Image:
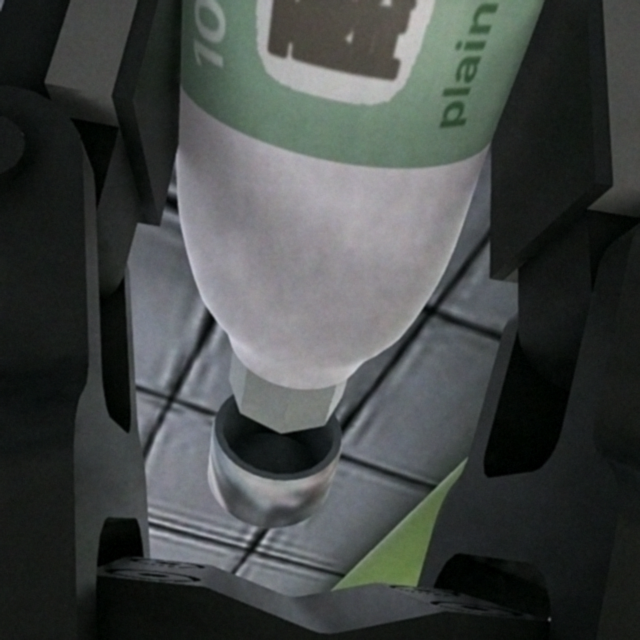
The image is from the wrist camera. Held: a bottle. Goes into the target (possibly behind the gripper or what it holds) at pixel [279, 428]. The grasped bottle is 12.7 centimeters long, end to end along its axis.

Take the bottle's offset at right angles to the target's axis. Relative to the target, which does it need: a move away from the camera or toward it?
away
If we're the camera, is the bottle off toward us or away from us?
toward us
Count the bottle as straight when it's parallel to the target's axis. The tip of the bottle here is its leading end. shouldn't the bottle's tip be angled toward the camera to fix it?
yes
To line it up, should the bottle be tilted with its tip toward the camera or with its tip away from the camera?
Tilt it 4° with its tip toward the camera.
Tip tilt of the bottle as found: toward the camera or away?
As found, the tip is tilted 4° away from the camera.
